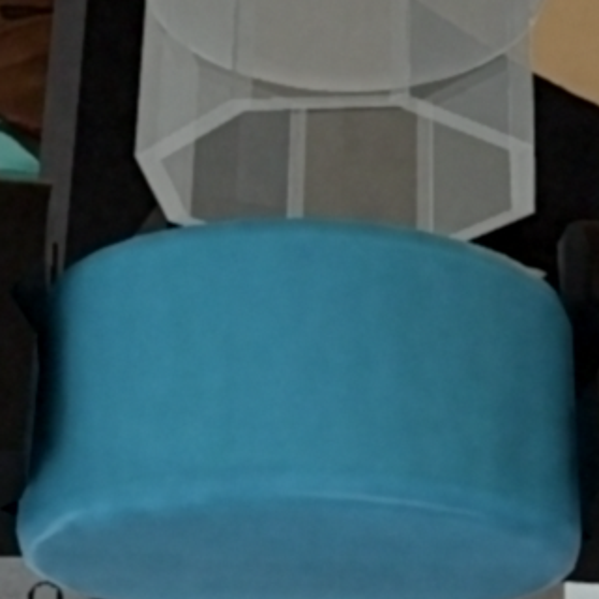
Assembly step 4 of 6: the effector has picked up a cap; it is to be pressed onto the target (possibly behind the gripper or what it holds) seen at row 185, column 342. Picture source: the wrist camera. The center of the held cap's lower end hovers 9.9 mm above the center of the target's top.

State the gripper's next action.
Shift the cap 2.0 mm right and 2.5 mm away from the camera. Then slide it straight on.
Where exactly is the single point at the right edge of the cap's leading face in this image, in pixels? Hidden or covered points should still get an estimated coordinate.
x=569, y=325
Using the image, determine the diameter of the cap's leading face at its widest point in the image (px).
531 px
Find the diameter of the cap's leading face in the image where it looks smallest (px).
196 px
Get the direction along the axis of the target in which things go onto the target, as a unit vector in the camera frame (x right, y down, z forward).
[0.01, -0.93, 0.36]
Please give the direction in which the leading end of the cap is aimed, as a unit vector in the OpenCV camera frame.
[0.00, -0.92, 0.39]
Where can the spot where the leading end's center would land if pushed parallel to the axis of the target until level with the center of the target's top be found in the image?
x=310, y=167
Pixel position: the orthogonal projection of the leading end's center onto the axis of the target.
x=338, y=334
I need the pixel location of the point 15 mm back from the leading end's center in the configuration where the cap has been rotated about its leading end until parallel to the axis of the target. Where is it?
x=298, y=575
